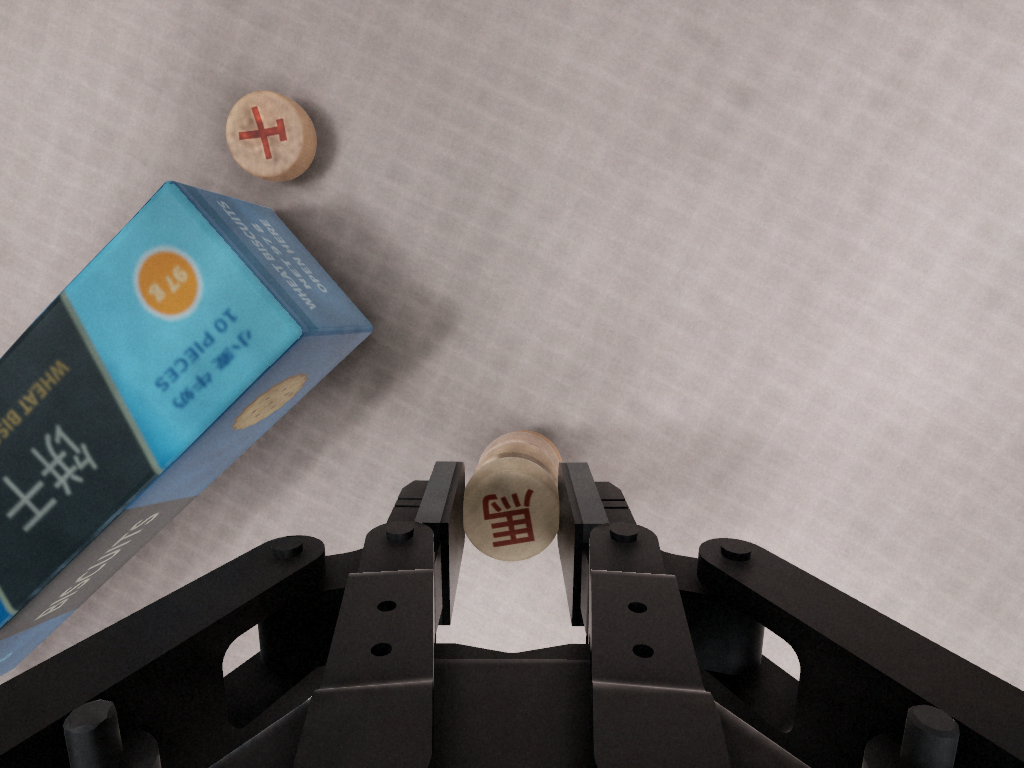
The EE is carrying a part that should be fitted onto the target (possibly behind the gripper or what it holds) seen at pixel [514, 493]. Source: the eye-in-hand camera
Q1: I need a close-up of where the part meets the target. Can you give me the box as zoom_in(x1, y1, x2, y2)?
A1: zoom_in(440, 390, 600, 550)
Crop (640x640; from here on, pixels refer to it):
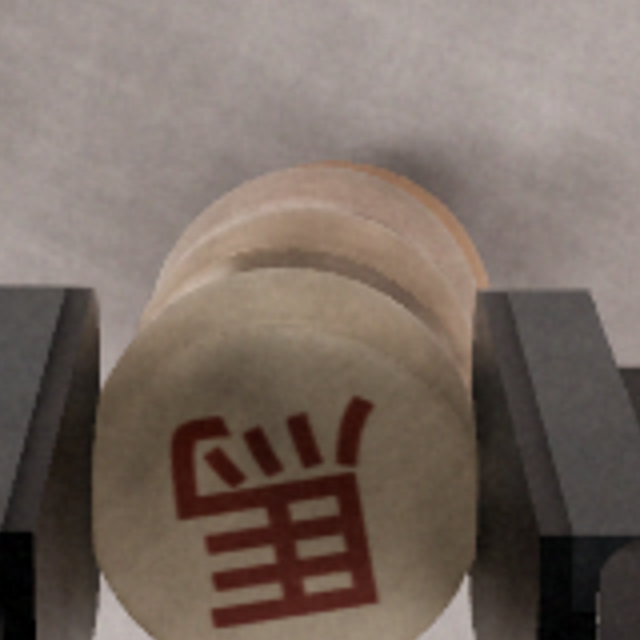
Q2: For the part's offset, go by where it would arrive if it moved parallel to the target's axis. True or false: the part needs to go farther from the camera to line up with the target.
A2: True
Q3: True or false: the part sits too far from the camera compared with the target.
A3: False
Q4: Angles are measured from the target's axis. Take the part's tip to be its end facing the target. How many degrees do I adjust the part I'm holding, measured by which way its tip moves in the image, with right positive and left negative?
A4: 7°
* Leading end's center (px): [285, 439]
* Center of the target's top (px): [297, 414]
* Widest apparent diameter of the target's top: 353 px
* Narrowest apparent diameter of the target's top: 330 px
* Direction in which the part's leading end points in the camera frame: [0.00, -0.24, 0.97]
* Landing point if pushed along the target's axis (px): [302, 382]
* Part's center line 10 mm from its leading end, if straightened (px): [268, 498]
